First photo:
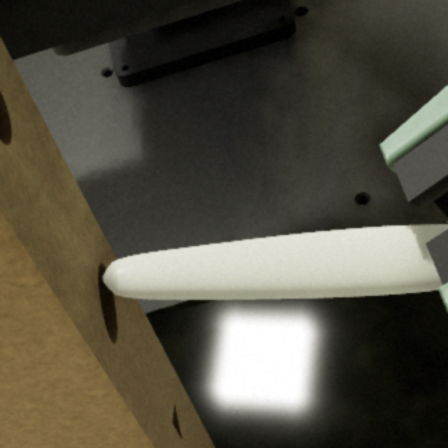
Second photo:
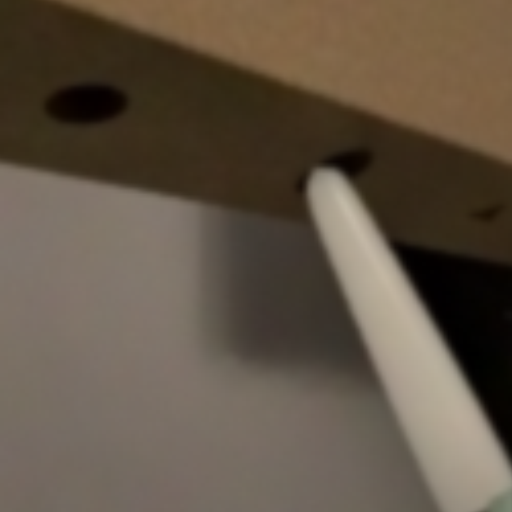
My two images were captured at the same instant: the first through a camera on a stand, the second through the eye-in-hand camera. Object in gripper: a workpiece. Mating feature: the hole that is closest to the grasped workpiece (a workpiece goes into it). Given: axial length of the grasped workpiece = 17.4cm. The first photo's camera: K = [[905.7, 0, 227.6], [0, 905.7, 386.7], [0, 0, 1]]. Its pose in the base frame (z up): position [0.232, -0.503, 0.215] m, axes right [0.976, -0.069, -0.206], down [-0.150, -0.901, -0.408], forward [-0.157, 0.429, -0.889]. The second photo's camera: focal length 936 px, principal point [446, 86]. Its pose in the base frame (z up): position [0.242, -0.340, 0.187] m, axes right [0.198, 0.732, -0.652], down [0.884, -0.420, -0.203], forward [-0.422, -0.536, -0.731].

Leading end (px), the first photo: [103, 279]
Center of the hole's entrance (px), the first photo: [107, 302]
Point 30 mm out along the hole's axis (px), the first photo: [293, 258]
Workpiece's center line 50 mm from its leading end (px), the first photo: [409, 258]
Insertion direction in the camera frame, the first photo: [-0.97, 0.21, 0.13]
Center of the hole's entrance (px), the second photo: [334, 172]
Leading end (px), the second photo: [317, 169]
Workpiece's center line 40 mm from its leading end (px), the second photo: [452, 442]
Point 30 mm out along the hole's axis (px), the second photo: [380, 381]
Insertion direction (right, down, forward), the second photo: [-0.25, -0.85, 0.46]
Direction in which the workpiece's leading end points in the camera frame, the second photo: [-0.46, -0.86, 0.21]
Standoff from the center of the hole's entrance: 1.0 mm
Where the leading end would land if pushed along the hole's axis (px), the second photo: [315, 163]
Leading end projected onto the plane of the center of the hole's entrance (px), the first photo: [97, 280]
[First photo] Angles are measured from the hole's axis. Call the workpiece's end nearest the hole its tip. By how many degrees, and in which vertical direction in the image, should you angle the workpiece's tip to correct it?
9.5° down
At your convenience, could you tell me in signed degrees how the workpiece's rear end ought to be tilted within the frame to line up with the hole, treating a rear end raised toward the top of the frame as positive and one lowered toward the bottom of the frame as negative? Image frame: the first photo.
+9.5°
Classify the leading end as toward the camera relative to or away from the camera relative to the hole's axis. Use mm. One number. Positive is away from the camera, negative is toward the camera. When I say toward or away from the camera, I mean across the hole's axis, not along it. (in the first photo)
-3.2
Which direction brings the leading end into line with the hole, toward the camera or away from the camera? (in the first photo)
Away
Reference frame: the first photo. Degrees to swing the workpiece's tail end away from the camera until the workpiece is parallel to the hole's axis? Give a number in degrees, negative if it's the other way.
-16.7
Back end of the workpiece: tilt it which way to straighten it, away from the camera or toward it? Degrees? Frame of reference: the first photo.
Toward the camera, 16.7°
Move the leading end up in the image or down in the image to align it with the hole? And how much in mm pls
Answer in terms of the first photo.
Down, 3.7 mm
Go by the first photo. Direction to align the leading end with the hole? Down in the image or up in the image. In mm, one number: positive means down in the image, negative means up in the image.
3.7
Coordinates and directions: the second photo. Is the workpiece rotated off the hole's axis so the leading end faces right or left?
Left
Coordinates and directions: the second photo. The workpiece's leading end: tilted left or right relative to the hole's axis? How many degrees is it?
Left, 14.0°
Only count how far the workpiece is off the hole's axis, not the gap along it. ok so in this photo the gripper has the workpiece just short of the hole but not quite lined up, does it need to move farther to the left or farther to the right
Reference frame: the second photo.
farther to the right
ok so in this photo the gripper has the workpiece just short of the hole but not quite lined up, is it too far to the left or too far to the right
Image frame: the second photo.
too far to the left
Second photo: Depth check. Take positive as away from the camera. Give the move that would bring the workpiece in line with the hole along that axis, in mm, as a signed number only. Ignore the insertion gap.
+4.3
